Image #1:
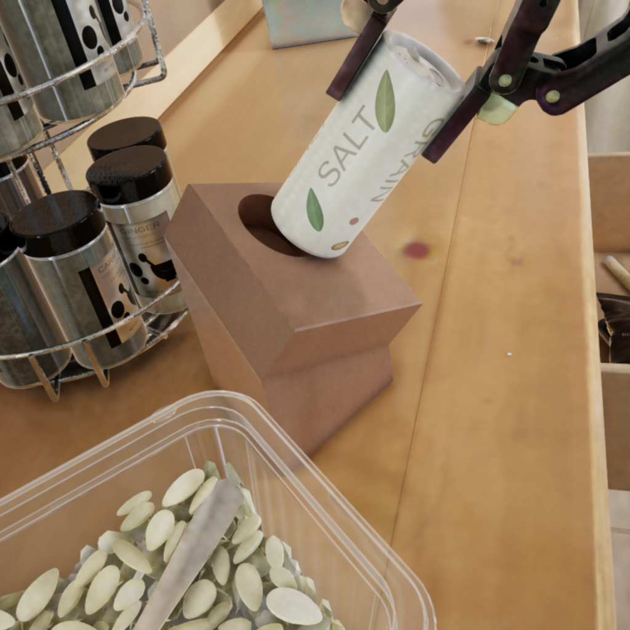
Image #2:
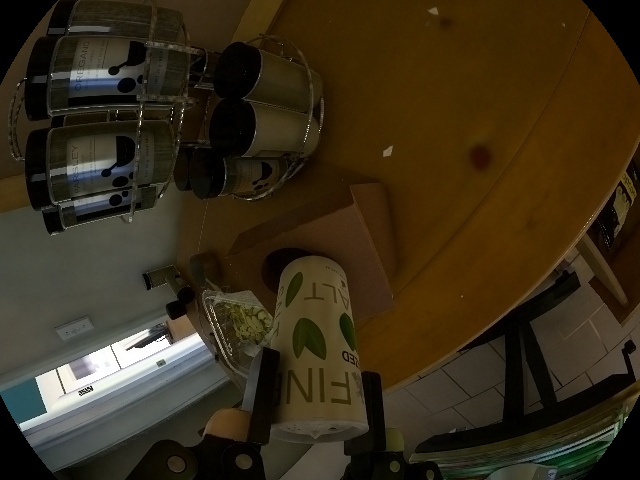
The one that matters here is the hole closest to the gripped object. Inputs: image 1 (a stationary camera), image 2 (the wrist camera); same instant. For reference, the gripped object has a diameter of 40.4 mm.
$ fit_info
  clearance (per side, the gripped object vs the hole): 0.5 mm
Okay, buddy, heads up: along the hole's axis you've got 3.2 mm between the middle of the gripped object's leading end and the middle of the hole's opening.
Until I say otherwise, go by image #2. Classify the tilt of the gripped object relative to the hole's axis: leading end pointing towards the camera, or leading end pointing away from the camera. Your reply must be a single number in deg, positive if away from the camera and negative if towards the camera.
-0.9
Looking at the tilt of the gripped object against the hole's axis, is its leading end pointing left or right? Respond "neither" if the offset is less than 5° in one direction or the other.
neither
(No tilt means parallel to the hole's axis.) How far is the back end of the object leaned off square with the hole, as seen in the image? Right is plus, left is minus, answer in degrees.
2.8°
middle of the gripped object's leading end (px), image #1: (307, 228)
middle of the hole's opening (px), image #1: (279, 224)
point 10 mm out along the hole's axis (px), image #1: (289, 208)
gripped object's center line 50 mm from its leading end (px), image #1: (367, 144)
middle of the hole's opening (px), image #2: (293, 275)
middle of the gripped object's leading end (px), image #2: (313, 280)
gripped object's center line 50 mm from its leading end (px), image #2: (313, 349)
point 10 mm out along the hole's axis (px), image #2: (291, 286)
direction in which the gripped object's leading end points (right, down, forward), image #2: [-0.03, -0.52, 0.85]
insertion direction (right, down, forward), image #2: [0.02, -0.51, 0.86]
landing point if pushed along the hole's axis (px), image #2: (313, 277)
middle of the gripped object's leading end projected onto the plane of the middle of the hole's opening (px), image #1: (304, 233)
